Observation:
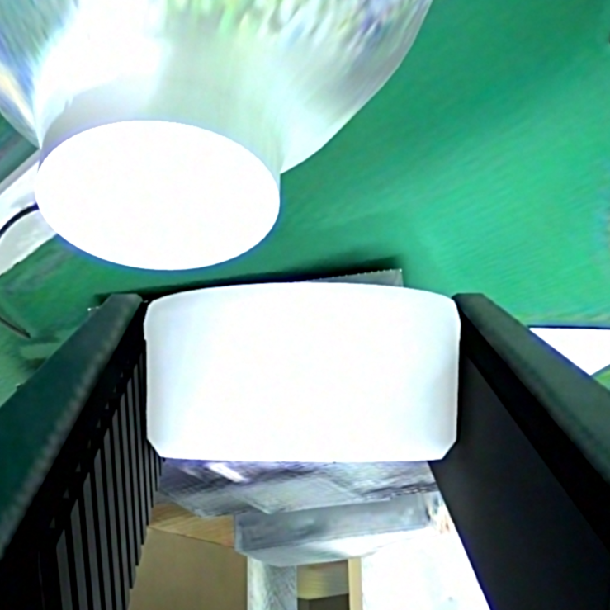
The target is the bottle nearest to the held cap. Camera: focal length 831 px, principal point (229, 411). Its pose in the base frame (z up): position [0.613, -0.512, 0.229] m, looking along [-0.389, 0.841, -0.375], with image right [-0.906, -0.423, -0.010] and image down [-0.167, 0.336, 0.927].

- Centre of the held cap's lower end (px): (299, 309)
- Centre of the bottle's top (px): (158, 204)
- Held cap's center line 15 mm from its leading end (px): (299, 439)
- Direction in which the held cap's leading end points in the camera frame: [0.01, -1.00, 0.03]
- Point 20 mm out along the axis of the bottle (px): (151, 349)
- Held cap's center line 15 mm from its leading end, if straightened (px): (302, 430)
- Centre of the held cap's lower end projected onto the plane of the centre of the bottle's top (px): (296, 199)

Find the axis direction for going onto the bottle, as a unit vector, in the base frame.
[0.00, 0.00, -1.00]

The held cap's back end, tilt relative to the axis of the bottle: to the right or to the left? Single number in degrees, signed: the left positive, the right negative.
-0.4

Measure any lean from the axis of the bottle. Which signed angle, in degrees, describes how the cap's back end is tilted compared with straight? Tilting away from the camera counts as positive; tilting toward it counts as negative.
+20.5°

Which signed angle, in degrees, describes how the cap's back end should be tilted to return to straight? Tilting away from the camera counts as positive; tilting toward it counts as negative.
-20.5°

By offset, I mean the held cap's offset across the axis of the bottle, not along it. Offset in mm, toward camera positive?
1 mm

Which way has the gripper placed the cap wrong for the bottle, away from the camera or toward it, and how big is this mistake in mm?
Toward the camera, 1 mm.

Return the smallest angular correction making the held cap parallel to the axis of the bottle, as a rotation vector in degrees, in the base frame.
[19, 9, 0]

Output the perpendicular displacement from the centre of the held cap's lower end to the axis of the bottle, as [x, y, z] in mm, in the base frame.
[15.0, 8.4, 0.0]

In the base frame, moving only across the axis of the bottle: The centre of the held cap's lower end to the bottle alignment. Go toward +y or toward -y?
+y

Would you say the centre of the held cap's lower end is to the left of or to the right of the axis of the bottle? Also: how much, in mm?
Right, 17 mm

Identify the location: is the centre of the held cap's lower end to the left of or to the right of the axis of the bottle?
Right
